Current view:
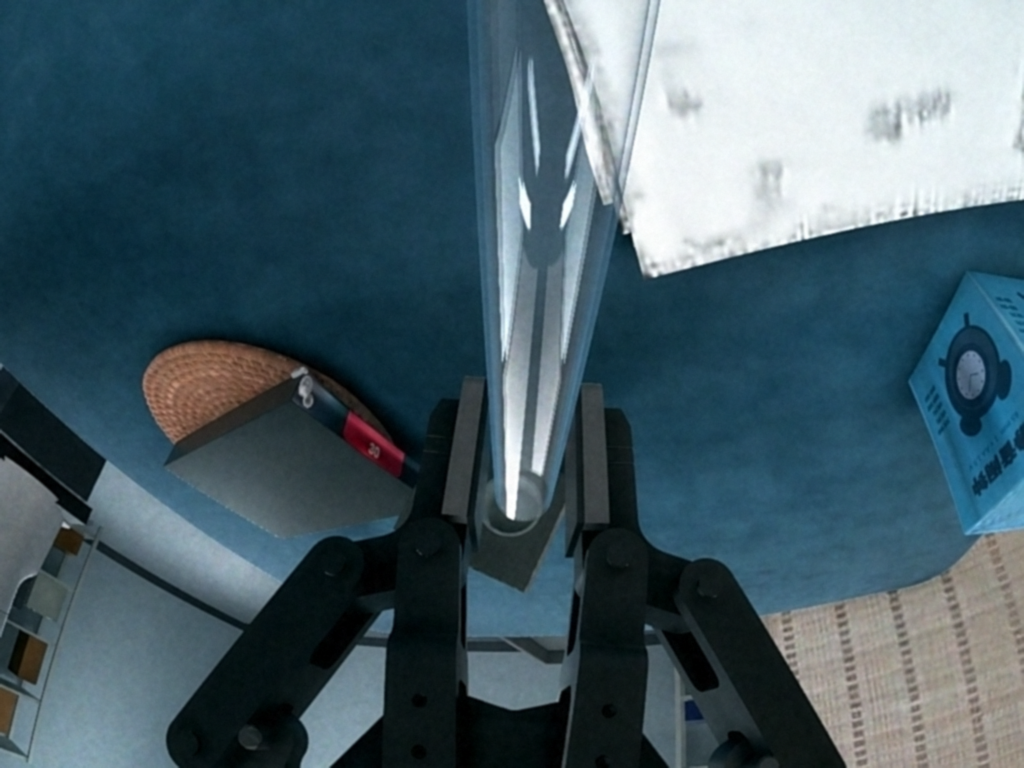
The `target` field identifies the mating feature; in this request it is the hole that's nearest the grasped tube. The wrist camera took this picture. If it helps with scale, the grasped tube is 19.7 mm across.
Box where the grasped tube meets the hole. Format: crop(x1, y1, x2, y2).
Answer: crop(440, 380, 600, 540)
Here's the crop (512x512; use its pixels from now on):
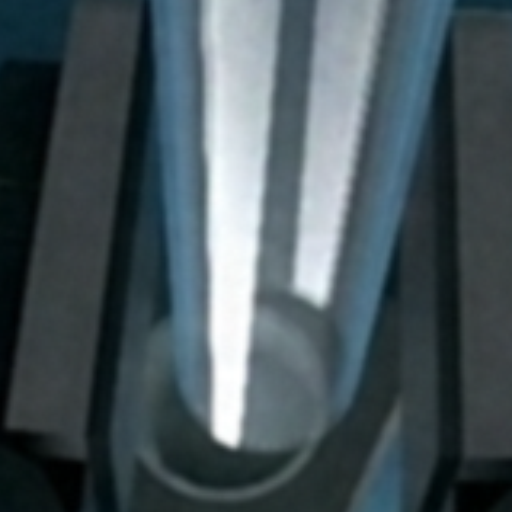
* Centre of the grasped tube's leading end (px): (267, 366)
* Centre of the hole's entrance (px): (224, 398)
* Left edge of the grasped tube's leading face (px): (177, 365)
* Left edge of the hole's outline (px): (132, 399)
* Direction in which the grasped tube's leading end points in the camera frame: [-0.01, 0.49, 0.87]
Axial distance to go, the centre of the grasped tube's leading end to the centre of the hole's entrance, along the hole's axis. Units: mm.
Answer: Hard to tell from nearly end-on: probably 0 to 17 mm. A look from the side would settle it.
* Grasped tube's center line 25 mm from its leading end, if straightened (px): (255, 318)
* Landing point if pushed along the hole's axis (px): (270, 379)
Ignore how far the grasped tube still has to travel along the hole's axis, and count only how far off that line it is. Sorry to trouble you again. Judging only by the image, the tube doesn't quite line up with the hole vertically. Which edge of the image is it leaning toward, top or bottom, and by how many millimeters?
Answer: Top, 2.2 mm
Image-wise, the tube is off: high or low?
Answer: High
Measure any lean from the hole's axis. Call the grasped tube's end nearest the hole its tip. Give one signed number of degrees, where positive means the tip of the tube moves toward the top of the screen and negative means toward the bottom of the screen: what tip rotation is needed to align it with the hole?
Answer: 6.9
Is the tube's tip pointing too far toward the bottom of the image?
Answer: Yes
